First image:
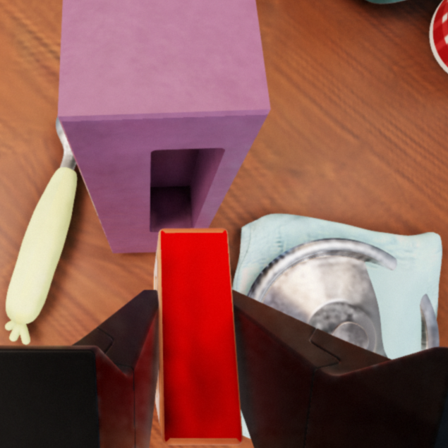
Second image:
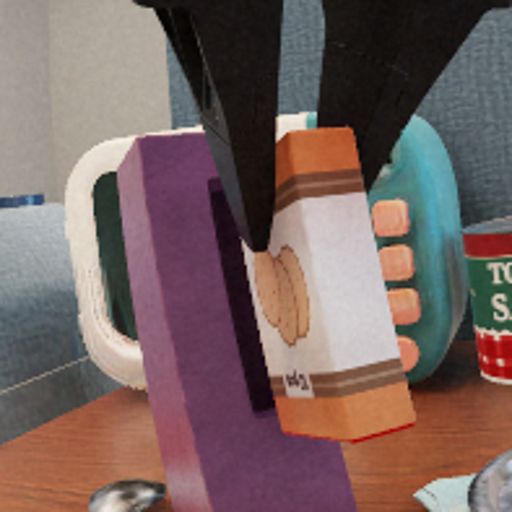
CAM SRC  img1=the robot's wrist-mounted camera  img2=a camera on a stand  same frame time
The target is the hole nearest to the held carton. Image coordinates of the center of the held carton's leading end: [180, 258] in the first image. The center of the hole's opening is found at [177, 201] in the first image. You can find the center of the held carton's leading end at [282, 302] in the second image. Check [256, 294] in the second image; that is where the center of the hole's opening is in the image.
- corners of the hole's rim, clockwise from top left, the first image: [150, 150], [226, 147], [192, 231], [149, 232]
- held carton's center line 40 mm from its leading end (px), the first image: [184, 385]
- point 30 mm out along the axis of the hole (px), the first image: [182, 289]
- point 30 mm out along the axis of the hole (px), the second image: [291, 282]
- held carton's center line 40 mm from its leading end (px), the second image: [335, 285]
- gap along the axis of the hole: 19.1 mm
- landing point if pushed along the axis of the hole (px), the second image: [261, 308]
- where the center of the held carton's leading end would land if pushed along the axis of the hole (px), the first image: [177, 206]

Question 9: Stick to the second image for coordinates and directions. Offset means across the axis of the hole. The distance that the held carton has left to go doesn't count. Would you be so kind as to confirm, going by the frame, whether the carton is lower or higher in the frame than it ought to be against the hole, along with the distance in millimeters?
Lower, 4.5 mm

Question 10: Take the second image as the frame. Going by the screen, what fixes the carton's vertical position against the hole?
Bring it higher

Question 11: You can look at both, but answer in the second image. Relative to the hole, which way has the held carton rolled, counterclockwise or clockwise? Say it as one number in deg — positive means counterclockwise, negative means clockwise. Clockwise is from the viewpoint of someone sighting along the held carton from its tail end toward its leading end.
-1

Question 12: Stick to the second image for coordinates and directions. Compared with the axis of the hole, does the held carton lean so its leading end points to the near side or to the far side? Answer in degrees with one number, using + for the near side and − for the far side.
-1

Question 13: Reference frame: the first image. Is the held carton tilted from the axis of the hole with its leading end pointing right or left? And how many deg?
right, 1 degree
